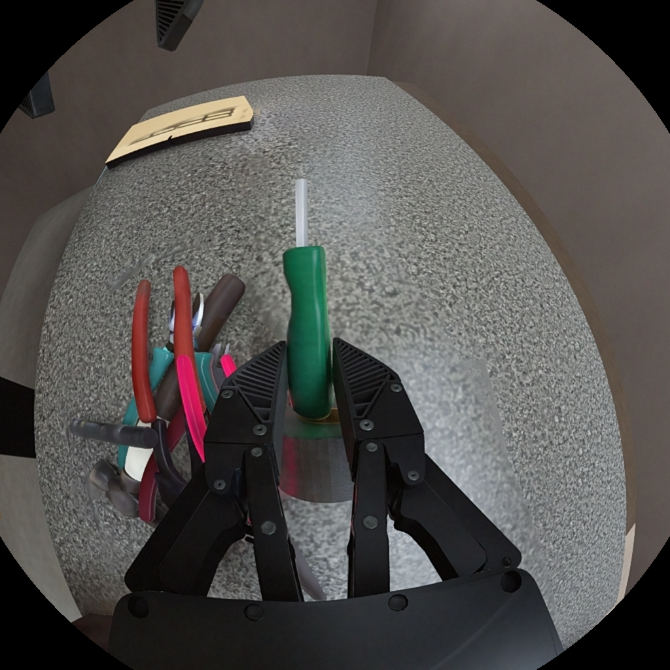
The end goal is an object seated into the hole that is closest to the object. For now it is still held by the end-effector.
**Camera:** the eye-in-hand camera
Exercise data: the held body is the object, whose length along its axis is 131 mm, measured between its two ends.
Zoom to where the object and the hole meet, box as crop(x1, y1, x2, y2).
crop(210, 230, 460, 480)
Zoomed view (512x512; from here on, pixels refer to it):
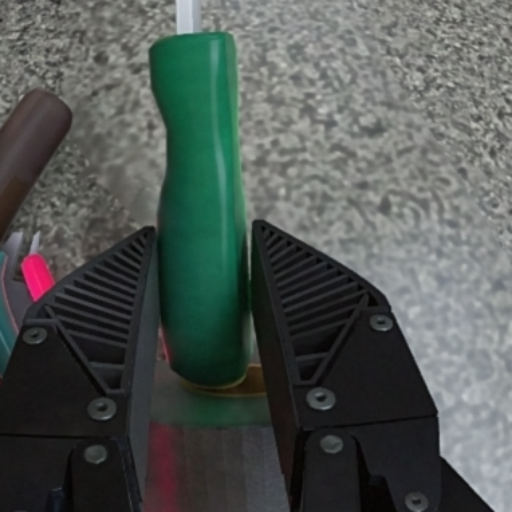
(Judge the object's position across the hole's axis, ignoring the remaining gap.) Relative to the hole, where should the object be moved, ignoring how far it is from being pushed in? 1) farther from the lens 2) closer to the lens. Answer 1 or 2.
1
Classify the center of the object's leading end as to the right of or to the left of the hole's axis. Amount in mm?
7 mm left
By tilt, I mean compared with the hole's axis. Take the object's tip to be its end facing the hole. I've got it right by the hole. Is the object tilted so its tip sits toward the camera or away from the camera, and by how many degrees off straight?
Tip away from the camera, 13°
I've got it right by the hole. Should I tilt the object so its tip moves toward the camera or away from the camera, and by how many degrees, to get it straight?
Tip toward the camera, 13°
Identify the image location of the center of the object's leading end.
[215, 379]
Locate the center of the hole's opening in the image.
[239, 379]
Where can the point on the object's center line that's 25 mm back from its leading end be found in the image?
[209, 300]
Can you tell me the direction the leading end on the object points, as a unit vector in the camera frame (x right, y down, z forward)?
[0.04, 0.97, 0.25]
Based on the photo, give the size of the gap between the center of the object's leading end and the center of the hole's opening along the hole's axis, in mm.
2
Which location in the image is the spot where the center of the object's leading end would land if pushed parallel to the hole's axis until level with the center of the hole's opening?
[215, 385]
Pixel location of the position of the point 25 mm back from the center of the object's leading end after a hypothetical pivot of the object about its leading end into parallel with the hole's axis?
[209, 295]
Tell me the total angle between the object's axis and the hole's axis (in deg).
13
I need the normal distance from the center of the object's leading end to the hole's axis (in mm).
8
